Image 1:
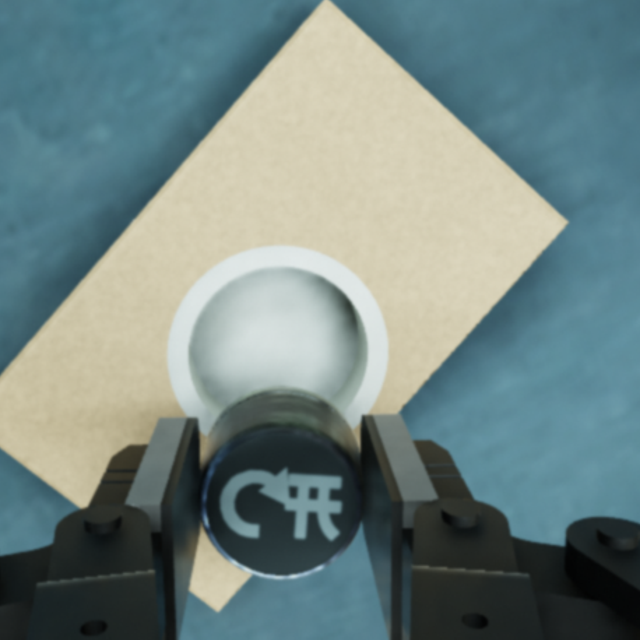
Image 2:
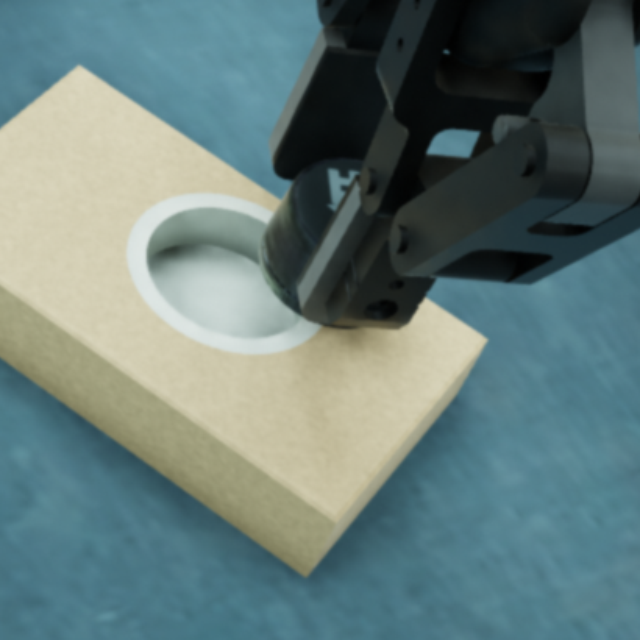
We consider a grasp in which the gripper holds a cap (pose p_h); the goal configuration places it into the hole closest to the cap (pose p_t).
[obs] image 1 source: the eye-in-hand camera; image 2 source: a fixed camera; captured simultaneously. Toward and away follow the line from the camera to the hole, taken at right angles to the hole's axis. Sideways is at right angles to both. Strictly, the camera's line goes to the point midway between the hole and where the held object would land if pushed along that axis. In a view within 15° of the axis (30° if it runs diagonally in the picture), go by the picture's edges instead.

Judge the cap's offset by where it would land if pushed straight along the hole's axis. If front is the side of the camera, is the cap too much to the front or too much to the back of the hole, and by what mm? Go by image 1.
Too much to the back, 20 mm.
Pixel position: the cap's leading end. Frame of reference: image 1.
(281, 460)
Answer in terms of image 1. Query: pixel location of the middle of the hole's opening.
(278, 355)
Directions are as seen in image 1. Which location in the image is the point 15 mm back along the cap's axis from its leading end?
(281, 495)
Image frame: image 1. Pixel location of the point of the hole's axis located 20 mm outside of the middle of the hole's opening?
(287, 387)
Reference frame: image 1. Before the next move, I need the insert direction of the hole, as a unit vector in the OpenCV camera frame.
[-0.08, -0.15, 0.99]
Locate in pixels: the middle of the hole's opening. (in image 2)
(230, 271)
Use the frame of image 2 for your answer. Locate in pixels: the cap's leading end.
(329, 268)
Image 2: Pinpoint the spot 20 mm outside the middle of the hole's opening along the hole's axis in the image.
(259, 204)
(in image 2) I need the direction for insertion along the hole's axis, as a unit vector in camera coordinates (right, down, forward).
[-0.24, 0.66, 0.71]
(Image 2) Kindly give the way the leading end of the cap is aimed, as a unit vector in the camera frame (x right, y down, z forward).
[-0.25, 0.60, 0.76]
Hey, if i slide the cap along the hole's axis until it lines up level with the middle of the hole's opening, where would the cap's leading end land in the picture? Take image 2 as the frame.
(324, 278)
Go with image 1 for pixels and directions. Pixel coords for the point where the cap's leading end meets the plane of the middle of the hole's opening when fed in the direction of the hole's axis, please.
(280, 454)
